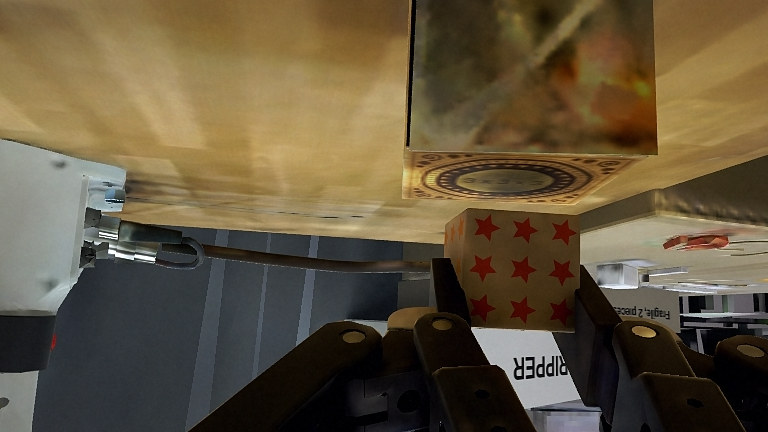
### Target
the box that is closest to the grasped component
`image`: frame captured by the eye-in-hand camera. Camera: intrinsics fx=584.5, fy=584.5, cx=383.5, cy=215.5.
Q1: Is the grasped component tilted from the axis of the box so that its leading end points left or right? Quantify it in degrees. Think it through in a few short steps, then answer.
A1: Leading end at [507, 218]
30 mm back along its center line: [504, 327]
If it were straight, that would be at [506, 327]
The difference has a component of 1.6 px left
At about 3.77 px/mm, that's 1.6 / 3.77 = 0.4 mm
Its back end leans asin(0.4 / 30) = 1° that way, so its leading end points right
=> right, 1°
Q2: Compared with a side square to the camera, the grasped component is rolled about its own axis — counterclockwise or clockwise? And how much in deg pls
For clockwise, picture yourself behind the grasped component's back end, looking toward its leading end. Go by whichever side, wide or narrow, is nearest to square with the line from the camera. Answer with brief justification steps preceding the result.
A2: Across its leading end, its midline runs from [453, 215] to [559, 222]
Square to the camera, that would run from [452, 217] to [563, 219]
So it's rolled about 16° clockwise
=> clockwise, 16°
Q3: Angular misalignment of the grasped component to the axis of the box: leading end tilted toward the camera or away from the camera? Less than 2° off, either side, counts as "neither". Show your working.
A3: If it were straight, the grasped component would be seen about 80° from end-on
It's seen about 81° from end-on
Its back end leans 81 - 80 = 1° away from the camera, so its leading end points toward the camera
=> neither
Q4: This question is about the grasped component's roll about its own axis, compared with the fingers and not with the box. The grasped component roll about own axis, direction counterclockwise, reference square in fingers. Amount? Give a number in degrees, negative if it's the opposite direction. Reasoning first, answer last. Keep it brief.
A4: Across its leading end, its midline runs from [453, 215] to [559, 222]
Square in the fingers, that would run from [452, 216] to [561, 221]
So it's rolled about 7° clockwise
=> -7
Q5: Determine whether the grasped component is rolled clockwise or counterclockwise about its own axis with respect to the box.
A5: clockwise
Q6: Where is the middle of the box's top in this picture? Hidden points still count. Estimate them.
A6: [503, 181]
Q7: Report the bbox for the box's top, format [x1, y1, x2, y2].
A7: [401, 147, 652, 205]
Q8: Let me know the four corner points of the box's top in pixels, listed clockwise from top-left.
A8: [403, 147], [652, 155], [574, 205], [401, 199]
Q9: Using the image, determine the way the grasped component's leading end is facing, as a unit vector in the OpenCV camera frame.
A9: [0.05, -0.99, 0.16]
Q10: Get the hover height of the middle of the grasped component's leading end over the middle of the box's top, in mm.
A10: 10.5 mm
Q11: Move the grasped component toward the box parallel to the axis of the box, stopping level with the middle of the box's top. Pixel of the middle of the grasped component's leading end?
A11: [507, 182]
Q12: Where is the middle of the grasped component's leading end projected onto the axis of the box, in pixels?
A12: [503, 218]
